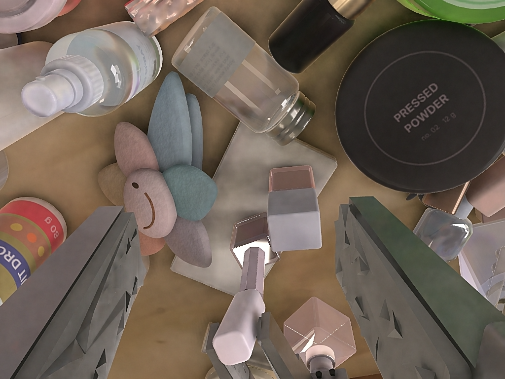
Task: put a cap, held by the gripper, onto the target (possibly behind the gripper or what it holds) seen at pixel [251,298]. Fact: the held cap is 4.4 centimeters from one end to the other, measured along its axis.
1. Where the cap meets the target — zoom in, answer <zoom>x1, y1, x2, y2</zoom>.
<zoom>170, 219, 330, 379</zoom>
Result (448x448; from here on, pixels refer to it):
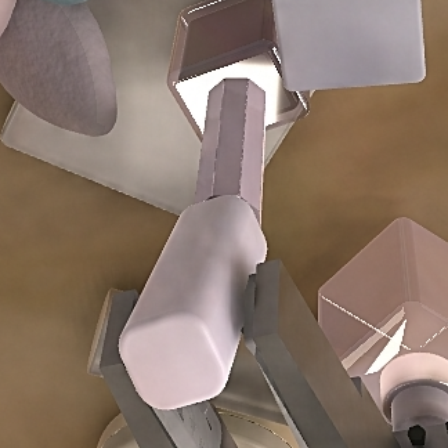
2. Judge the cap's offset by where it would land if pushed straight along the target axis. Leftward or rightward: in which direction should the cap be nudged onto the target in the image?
Rightward
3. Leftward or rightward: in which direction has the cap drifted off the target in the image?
Leftward
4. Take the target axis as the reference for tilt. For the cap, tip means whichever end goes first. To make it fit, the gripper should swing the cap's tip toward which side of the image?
Left
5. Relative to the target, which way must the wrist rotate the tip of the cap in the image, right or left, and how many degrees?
Left, 8 degrees
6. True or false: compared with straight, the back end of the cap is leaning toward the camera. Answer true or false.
true
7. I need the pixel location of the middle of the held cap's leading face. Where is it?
(222, 235)
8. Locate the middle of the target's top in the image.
(227, 221)
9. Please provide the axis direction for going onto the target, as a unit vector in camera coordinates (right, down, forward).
[0.06, -0.46, 0.88]
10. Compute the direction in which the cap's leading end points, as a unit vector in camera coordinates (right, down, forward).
[0.18, -0.20, 0.96]
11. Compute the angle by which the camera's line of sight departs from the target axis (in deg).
43
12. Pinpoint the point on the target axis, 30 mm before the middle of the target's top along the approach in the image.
(215, 340)
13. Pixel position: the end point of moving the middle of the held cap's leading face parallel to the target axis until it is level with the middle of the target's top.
(224, 221)
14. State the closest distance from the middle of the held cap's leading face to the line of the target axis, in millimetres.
0.6
